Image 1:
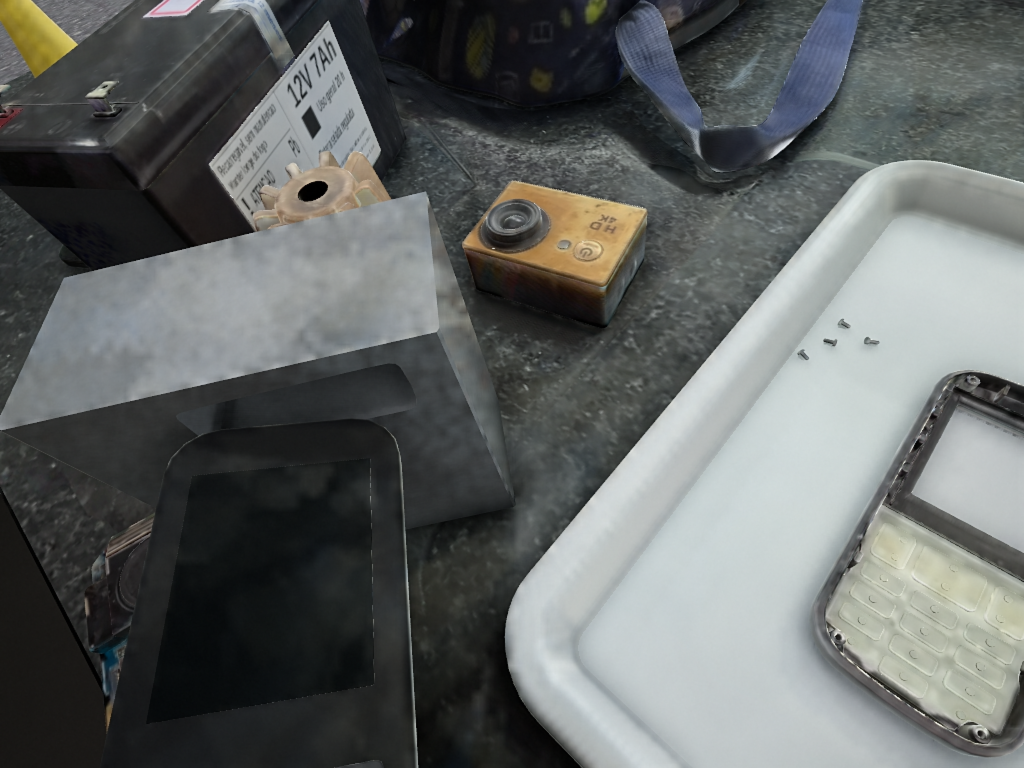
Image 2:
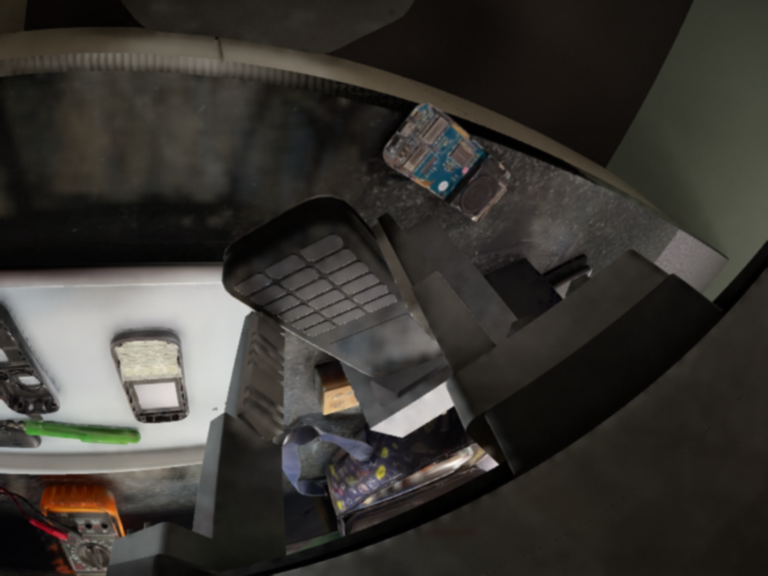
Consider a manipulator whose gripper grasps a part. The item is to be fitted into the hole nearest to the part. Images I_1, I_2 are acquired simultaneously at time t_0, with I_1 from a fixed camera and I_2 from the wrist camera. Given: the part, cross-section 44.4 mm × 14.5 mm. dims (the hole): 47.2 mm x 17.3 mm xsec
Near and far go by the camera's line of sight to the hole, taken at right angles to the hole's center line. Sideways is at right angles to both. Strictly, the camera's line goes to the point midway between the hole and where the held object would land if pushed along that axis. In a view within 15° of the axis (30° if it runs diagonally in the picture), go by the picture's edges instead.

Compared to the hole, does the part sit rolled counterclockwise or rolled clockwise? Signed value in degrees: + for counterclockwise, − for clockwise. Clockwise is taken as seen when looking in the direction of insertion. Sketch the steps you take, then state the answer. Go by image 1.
Across its leading end, its midline runs from [207, 444] to [377, 430]
Matched to the hole, that would run from [218, 454] to [372, 419]
So it's rolled about 16° clockwise
Final answer: -16
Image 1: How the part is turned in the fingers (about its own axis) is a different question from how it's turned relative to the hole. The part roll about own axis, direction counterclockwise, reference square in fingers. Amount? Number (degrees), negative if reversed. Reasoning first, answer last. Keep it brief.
Across its leading end, its midline runs from [207, 444] to [377, 430]
Square in the fingers, that would run from [216, 453] to [373, 420]
So it's rolled about 14° clockwise
Final answer: -14
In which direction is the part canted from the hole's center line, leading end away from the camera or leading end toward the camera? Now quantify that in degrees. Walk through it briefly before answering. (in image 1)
Leading end at [295, 437]
50 mm back along its center line: [275, 705]
If it were straight, that would be at [270, 706]
The difference has a component of 0.3 px toward the camera
At about 0.83 px/mm, that's 0.3 / 0.83 = 0.4 mm
Its rear end leans asin(0.4 / 50) = 0° that way
Final answer: 0°
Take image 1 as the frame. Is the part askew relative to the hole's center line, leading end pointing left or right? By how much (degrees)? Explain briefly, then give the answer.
Leading end at [295, 437]
50 mm back along its center line: [275, 705]
If it were straight, that would be at [270, 706]
The difference has a component of 4.5 px right
At about 6.84 px/mm, that's 4.5 / 6.84 = 0.7 mm
Its rear end leans asin(0.7 / 50) = 1° that way, so its leading end points left
Final answer: 1° left
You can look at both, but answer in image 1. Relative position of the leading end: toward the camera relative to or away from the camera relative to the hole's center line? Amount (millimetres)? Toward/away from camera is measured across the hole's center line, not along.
7.0 mm away
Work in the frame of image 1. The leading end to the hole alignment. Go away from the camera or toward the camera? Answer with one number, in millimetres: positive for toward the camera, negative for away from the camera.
7.0
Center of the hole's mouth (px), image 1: [301, 408]
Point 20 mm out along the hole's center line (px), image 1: [293, 498]
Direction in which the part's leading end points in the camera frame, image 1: [-0.17, -0.81, 0.56]
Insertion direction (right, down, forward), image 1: [-0.15, -0.81, 0.56]
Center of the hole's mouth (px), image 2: [414, 369]
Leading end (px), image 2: [413, 353]
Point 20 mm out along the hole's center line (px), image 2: [397, 357]
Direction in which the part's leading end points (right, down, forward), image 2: [0.43, 0.44, 0.79]
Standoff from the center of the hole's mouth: 2.7 mm
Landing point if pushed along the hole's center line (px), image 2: [415, 355]
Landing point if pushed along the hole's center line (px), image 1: [296, 426]
